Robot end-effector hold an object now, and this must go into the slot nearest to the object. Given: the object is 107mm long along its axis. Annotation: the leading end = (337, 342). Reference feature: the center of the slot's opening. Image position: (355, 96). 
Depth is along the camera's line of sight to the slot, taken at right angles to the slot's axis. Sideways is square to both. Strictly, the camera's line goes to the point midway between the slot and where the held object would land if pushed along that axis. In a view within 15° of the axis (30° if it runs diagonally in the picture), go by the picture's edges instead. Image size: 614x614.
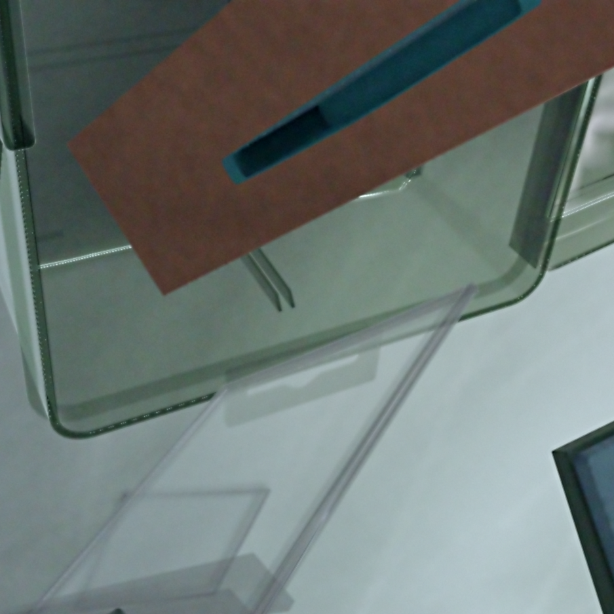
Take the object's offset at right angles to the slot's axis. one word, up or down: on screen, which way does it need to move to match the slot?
up
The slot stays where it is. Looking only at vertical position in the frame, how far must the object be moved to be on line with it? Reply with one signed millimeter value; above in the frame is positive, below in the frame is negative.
+25 mm
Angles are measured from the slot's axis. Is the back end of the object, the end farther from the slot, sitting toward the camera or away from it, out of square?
Toward the camera
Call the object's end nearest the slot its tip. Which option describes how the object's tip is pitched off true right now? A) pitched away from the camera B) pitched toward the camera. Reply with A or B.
A
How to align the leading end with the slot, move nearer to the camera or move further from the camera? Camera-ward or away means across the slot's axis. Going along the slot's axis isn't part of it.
nearer
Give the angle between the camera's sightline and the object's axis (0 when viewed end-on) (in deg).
46
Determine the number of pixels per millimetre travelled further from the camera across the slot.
6.0
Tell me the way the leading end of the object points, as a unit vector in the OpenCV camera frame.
[0.44, -0.56, 0.70]
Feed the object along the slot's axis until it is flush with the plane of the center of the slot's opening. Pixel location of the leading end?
(369, 315)
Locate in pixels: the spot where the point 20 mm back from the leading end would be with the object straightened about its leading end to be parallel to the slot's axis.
(249, 419)
